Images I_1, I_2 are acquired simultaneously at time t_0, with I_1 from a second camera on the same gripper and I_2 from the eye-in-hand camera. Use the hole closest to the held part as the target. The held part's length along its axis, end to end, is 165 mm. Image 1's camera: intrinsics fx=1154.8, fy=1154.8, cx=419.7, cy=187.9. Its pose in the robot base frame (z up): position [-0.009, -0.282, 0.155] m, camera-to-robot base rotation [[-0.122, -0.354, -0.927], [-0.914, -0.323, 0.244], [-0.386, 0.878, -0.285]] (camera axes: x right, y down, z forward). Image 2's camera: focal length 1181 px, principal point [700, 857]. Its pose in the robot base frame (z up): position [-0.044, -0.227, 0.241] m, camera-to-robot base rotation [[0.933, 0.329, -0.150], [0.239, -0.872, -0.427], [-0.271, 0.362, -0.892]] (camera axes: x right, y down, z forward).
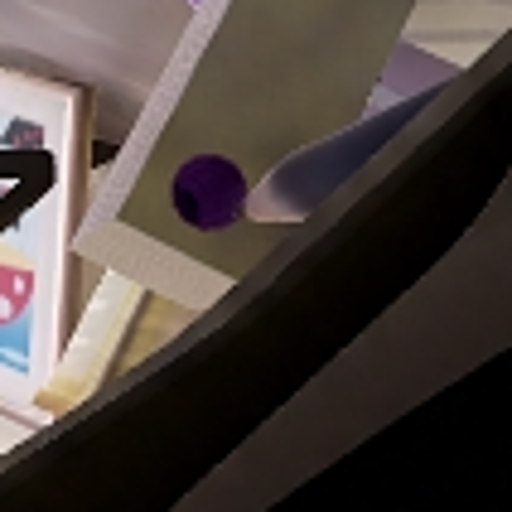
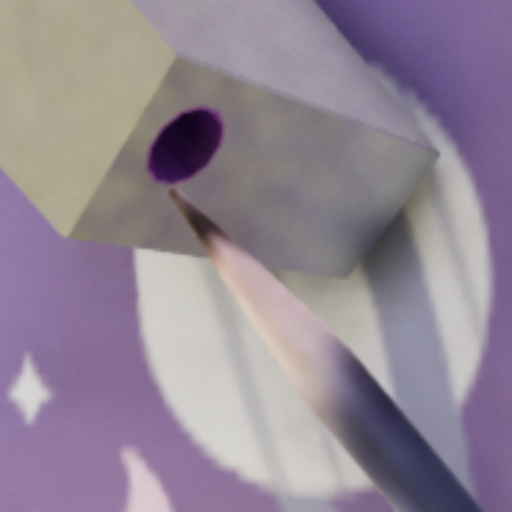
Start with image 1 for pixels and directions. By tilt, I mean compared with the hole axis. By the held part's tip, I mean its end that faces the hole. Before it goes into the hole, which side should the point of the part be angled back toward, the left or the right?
It should be angled back toward the right.
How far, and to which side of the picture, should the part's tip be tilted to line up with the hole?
3° to the right
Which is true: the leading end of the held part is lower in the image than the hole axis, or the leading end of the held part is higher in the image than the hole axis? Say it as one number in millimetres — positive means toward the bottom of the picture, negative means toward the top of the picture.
+2.7
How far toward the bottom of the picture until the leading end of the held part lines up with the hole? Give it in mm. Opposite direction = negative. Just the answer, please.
-2.7
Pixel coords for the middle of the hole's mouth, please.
[210, 192]
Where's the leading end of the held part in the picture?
[237, 214]
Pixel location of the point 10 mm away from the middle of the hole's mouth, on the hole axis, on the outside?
[231, 181]
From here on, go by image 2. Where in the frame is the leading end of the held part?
[172, 190]
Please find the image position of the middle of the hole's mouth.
[186, 146]
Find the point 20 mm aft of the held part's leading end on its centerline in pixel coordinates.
[312, 357]
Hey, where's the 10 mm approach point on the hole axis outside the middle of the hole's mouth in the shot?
[257, 228]
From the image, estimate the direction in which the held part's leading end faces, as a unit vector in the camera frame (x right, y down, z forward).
[-0.64, -0.75, -0.16]
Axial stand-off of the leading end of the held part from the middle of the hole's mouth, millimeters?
1.9 mm
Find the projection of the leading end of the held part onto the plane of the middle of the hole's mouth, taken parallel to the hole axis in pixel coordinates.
[158, 175]
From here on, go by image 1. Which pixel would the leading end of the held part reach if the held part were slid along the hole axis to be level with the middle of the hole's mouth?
[233, 215]
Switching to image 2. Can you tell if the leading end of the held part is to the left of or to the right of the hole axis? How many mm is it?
3.9 mm left
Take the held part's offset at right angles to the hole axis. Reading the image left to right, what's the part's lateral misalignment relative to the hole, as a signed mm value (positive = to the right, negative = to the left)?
-3.9 mm
